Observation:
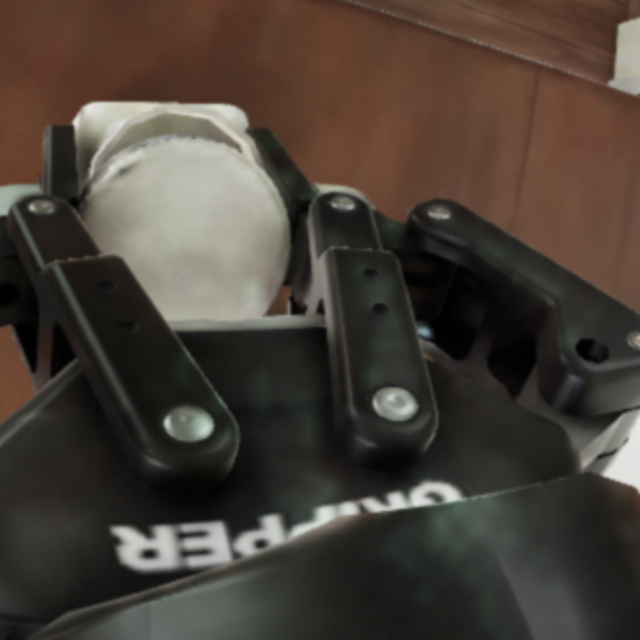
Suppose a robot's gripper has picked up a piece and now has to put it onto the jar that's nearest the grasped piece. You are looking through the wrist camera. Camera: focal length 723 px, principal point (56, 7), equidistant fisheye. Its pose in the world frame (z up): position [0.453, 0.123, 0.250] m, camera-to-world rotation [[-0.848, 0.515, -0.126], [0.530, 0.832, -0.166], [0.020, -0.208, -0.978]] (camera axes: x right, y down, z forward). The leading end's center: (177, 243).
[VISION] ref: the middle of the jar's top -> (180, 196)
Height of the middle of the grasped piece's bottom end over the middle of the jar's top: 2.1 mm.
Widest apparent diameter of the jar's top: 184 px
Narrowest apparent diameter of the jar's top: 178 px
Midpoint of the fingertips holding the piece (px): (154, 158)
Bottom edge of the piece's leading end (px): (176, 348)
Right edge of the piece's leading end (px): (282, 237)
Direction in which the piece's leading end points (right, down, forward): [-0.01, 0.20, 0.98]
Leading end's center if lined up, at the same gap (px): (182, 196)
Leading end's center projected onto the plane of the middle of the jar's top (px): (175, 242)
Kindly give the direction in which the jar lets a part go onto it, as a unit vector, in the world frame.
[0.00, 0.00, -1.00]
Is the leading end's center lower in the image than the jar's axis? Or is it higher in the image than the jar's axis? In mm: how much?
Lower, 9.6 mm
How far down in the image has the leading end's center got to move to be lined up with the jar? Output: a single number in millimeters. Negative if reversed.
-9.6
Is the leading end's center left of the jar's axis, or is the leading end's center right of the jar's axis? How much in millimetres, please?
Left, 1.1 mm
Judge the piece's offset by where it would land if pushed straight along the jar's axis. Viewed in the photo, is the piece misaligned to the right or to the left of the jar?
Left
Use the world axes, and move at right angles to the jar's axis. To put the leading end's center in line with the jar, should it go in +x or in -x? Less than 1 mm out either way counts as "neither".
-x
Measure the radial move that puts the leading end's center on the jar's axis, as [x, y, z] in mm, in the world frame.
[-6.0, -7.5, 0.0]
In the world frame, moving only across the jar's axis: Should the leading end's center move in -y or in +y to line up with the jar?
-y
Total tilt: 0.9°
